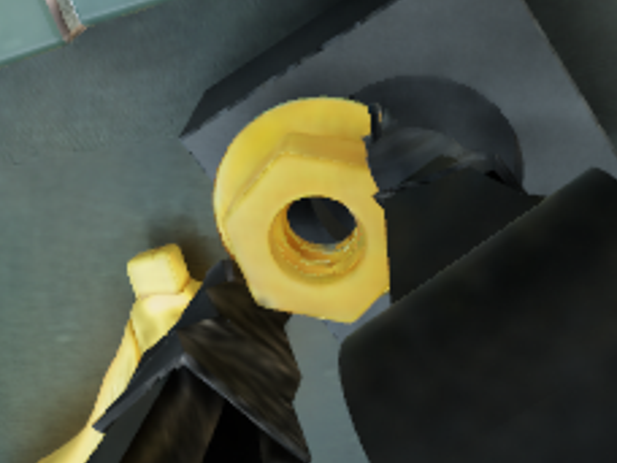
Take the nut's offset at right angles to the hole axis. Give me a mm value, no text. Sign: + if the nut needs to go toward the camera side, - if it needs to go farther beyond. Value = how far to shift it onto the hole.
-1.7
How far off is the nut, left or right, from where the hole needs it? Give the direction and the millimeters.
14.5 mm left
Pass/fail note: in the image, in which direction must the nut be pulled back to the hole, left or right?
Right
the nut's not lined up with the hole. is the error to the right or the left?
to the left
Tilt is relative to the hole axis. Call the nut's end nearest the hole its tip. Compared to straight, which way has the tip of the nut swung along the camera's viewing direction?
Away from the camera
